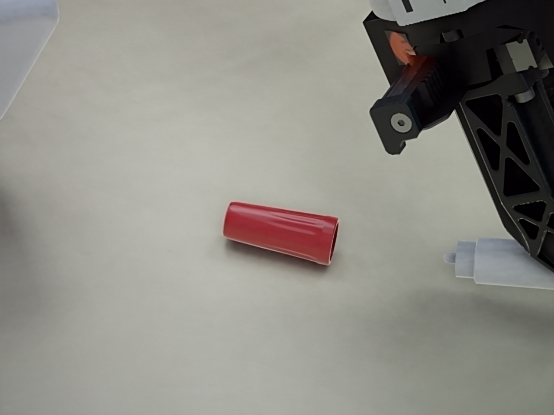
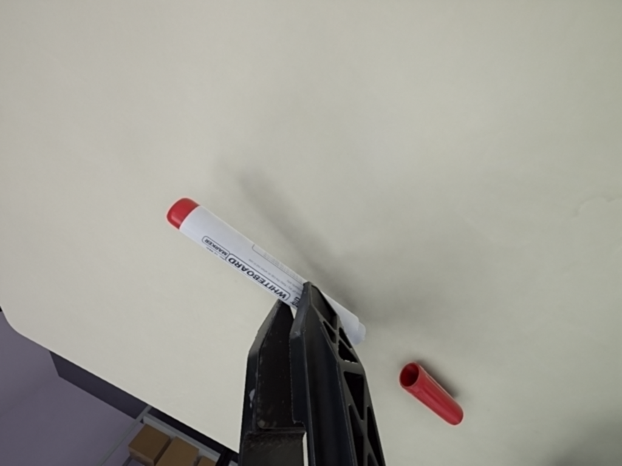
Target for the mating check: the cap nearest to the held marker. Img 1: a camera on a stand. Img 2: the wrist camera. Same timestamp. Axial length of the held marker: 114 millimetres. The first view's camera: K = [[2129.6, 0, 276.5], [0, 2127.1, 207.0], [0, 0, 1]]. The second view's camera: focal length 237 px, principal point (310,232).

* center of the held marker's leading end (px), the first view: (443,257)
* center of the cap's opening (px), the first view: (334,241)
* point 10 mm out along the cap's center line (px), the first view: (365,248)
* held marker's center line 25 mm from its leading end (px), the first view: (523,263)
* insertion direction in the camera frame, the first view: [-0.97, -0.20, 0.11]
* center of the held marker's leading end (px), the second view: (364,338)
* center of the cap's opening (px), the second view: (409,375)
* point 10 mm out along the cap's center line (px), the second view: (396,363)
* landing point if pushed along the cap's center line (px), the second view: (411,380)
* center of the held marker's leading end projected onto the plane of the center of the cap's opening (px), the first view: (334,234)
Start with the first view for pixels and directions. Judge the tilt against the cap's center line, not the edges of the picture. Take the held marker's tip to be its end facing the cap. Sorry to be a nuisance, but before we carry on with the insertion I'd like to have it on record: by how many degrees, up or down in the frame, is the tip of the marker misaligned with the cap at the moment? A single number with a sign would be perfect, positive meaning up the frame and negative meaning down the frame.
-7.5°
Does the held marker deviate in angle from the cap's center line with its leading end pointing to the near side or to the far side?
far side
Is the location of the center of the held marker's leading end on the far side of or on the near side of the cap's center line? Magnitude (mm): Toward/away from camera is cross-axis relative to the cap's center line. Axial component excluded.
near side, 2.5 mm
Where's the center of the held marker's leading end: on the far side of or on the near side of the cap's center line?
near side
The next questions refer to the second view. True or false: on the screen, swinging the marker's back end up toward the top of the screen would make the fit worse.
False
